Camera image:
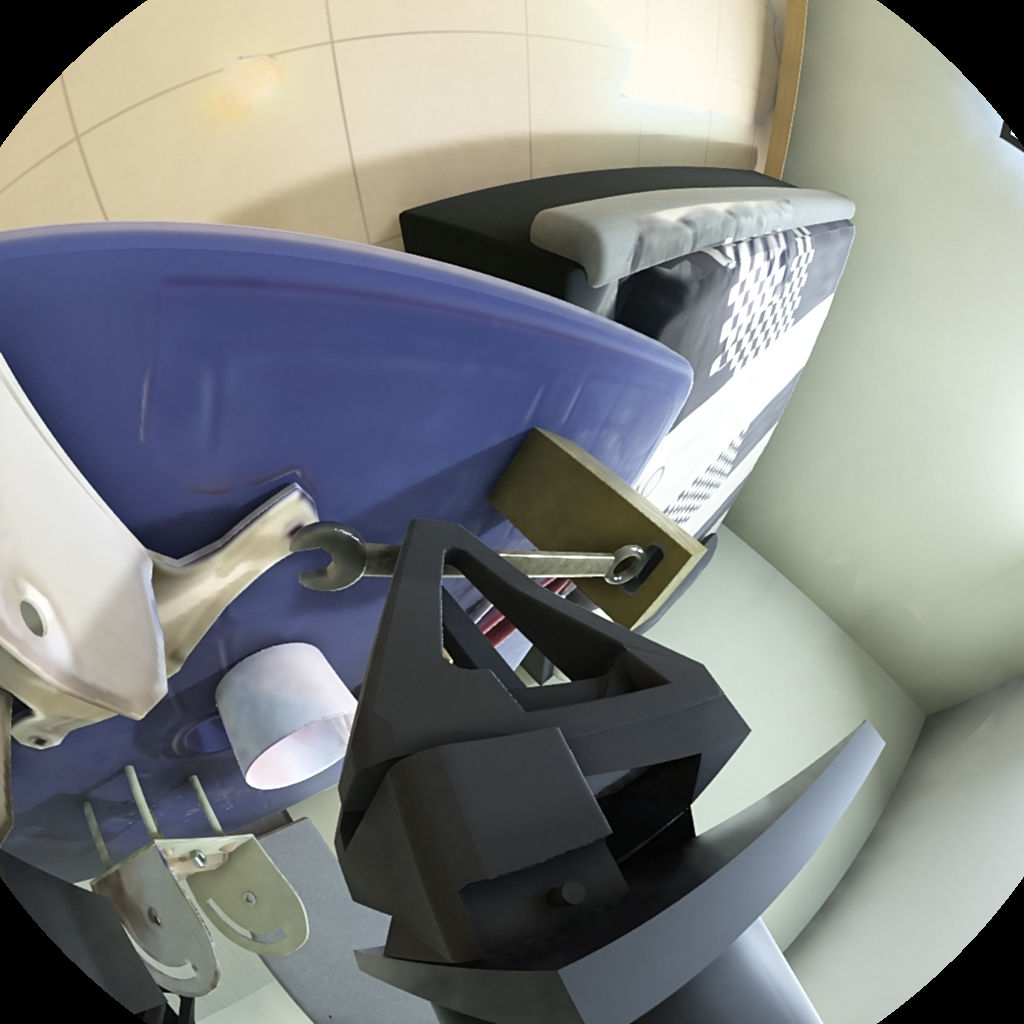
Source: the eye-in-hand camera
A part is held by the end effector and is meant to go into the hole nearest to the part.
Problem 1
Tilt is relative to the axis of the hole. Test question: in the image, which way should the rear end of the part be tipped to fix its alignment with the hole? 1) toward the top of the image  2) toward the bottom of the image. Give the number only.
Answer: 2
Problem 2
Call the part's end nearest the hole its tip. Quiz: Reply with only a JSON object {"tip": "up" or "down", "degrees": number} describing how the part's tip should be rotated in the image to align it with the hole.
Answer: {"tip": "up", "degrees": 11}
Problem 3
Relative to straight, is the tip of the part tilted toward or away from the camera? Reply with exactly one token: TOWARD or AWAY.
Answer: TOWARD
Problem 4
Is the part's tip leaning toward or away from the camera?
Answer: It's leaning toward the camera.
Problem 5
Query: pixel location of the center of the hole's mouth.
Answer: (642, 568)
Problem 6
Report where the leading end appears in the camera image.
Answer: (641, 564)
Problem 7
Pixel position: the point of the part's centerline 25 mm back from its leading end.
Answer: (591, 565)
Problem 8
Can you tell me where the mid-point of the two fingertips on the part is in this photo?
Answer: (426, 556)
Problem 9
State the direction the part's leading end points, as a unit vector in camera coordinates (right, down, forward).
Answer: [0.87, 0.07, 0.48]
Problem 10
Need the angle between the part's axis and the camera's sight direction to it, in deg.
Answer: 44
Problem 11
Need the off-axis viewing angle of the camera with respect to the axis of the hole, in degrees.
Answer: 17
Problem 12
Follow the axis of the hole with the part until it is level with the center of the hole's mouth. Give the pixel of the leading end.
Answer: (641, 564)
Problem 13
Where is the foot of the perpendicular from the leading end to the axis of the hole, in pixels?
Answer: (641, 569)
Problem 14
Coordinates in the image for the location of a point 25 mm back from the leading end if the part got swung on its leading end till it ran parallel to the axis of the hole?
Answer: (619, 570)
